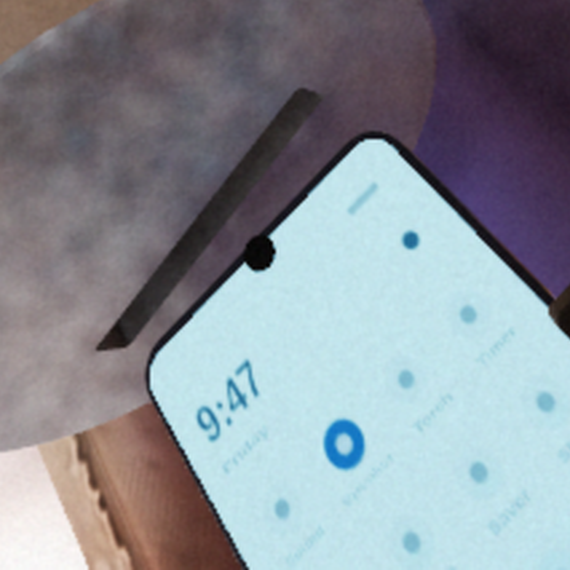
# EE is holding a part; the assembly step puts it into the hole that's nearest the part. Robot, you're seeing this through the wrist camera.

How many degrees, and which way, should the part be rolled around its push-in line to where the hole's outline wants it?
8° counterclockwise.
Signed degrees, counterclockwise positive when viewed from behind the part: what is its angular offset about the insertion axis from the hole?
-8
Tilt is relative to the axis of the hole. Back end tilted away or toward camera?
away
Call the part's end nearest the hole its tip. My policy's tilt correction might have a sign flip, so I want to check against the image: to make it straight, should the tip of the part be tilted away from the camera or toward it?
The tip should be tilted away from the camera.
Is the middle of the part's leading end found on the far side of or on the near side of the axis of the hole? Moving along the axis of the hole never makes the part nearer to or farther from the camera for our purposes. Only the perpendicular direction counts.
Far side
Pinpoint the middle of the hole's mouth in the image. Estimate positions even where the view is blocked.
(208, 223)
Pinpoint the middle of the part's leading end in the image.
(260, 241)
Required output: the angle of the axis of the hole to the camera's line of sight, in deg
59
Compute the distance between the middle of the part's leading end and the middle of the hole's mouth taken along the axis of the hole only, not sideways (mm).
9.9
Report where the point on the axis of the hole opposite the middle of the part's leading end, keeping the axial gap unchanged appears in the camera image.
(232, 258)
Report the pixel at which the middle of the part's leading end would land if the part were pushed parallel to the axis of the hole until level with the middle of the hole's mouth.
(235, 208)
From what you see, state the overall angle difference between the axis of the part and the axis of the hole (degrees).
4
